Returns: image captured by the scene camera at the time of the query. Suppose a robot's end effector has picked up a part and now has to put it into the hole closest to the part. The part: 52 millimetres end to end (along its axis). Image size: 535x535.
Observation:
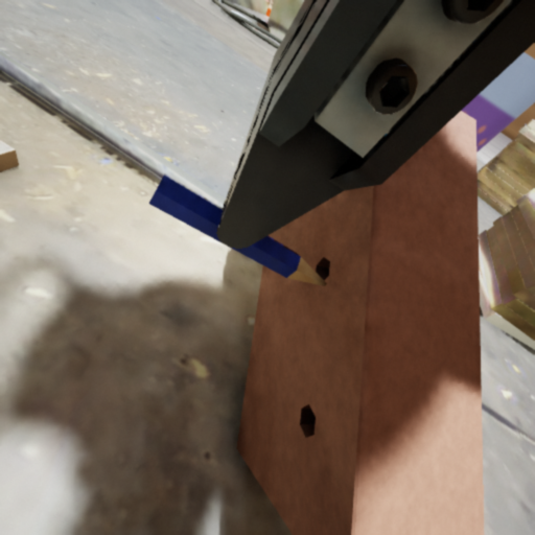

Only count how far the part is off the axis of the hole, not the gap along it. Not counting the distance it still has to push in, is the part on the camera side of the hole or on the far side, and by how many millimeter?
On the camera side, 7.3 mm.

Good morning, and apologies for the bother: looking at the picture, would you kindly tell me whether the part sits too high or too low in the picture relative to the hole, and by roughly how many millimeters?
Too low, by 4.1 mm

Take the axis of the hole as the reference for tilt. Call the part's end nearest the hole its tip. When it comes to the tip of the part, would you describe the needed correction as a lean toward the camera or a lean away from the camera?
Toward

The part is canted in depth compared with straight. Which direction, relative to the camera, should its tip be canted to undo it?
Toward the camera

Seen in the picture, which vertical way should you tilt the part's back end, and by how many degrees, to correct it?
Down, 14°
